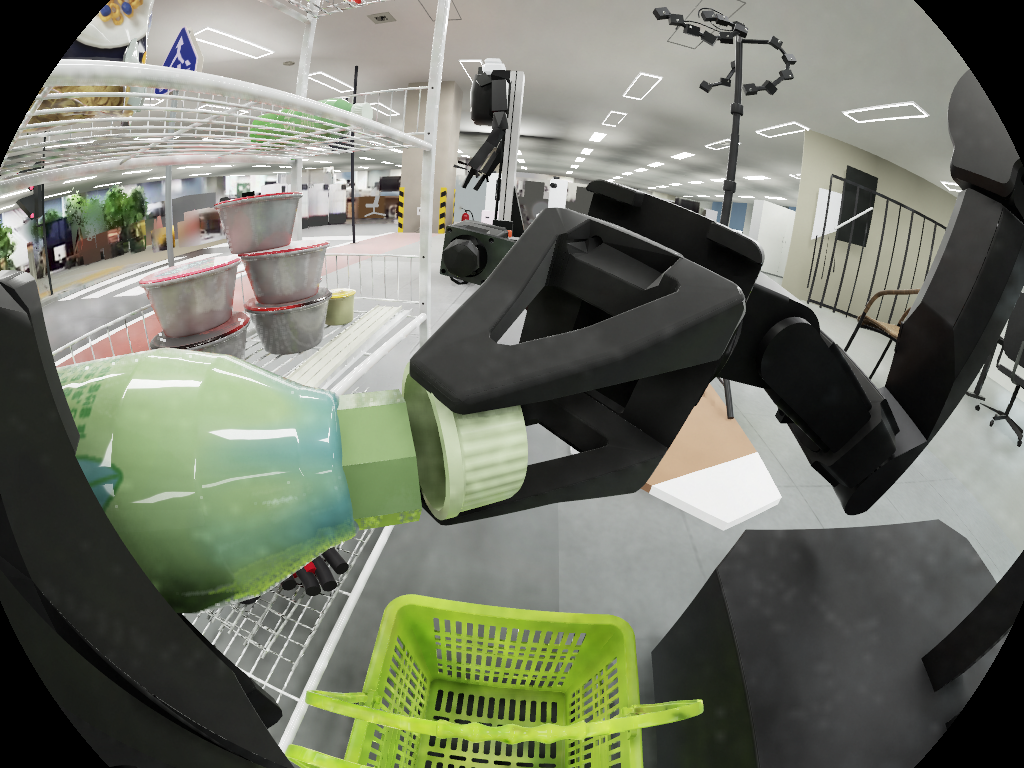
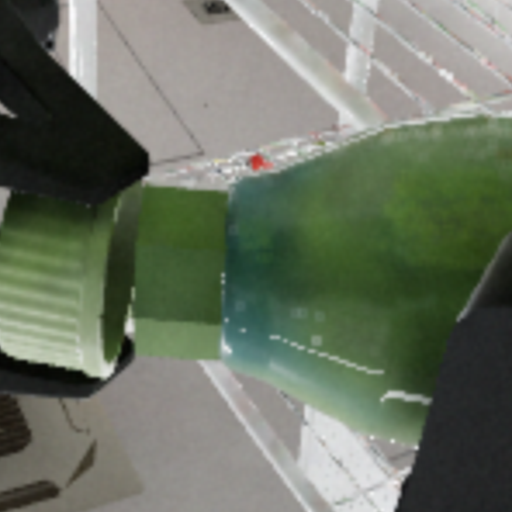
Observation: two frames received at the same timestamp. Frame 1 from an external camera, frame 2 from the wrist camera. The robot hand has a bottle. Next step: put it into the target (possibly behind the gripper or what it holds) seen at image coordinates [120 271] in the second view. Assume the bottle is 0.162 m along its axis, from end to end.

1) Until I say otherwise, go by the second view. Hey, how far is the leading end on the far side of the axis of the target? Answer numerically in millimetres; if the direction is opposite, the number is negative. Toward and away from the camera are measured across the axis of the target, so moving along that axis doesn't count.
-1.9
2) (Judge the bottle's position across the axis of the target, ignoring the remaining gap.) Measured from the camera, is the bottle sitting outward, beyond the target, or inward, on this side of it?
Inward
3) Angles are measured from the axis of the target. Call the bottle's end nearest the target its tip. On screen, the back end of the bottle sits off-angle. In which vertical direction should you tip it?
Down
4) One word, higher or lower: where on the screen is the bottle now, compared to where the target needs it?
higher
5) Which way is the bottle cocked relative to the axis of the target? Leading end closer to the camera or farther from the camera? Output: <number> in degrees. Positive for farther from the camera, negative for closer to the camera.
-4
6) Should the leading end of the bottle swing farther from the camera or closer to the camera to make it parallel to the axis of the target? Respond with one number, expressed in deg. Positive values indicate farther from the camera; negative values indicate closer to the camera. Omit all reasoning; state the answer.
4
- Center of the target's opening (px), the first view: [422, 441]
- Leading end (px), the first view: [408, 455]
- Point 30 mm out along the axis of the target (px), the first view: [274, 469]
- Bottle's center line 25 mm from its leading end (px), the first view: [286, 470]
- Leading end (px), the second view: [141, 264]
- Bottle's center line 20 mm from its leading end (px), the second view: [276, 273]
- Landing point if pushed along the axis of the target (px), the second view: [120, 261]
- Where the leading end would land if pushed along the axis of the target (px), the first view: [423, 452]
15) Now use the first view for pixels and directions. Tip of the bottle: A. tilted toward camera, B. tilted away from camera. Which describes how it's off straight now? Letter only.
A
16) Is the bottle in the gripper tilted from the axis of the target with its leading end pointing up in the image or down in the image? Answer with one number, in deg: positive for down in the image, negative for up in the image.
3
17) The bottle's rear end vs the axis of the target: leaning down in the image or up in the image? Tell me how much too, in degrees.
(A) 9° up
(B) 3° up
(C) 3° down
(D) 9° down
B
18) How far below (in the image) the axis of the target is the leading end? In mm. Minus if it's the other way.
2.1
